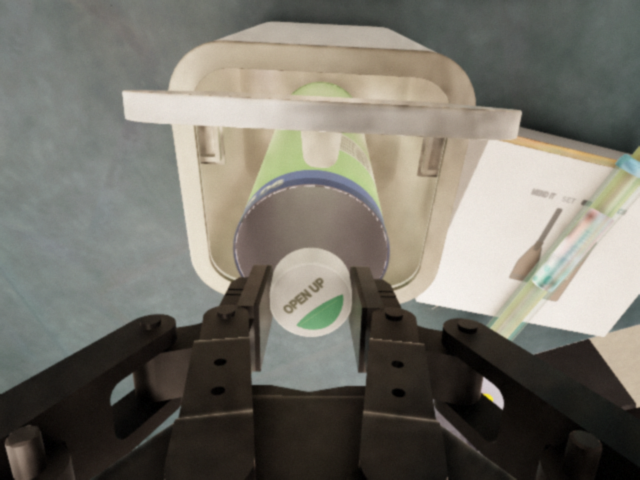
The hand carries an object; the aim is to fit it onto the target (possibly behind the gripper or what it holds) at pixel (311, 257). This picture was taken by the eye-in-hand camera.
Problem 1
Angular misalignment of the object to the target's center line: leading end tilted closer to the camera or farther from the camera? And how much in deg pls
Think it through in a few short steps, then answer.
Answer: If it were straight, the object would be seen about 38° from end-on
It's seen about 26° from end-on
Its tail end leans 38 - 26 = 12° closer to the camera, so its leading end points farther from the camera
Answer: Farther, 12°
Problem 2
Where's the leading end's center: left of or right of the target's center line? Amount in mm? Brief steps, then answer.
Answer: Leading end at (311, 284), target at (311, 257)
Gap along the axis ≈ 18.3 mm
Pushed straight on, it lands at (312, 258)
Its miss has a component of 1.8 px right
Scale that way ≈ 2.35 px/mm
Offset = 1.8 / 2.35 = 0.8 mm
Answer: Right, 0.8 mm
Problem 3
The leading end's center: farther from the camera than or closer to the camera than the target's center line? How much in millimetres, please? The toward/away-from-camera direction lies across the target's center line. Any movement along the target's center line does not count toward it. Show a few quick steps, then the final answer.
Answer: Leading end at (311, 284), target at (311, 257)
Gap along the axis ≈ 18.3 mm
Pushed straight on, it lands at (312, 258)
Its miss has a component of 0.8 px farther from the camera
Scale that way ≈ 1.94 px/mm
Offset = 0.8 / 1.94 = 0.4 mm
Answer: Farther, 0.4 mm
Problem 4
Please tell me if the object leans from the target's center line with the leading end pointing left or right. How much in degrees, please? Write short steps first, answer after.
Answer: Leading end at (311, 284)
10 mm back along its center line: (310, 296)
If it were straight, that would be at (310, 301)
The difference has a component of 0.4 px right
At about 2.72 px/mm, that's 0.4 / 2.72 = 0.1 mm
Its tail end leans asin(0.1 / 10) = 1° that way, so its leading end points left
Answer: Left, 1°
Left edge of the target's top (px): (232, 251)
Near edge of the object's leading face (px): (313, 247)
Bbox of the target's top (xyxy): [232, 184, 390, 316]
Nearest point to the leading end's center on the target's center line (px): (309, 283)
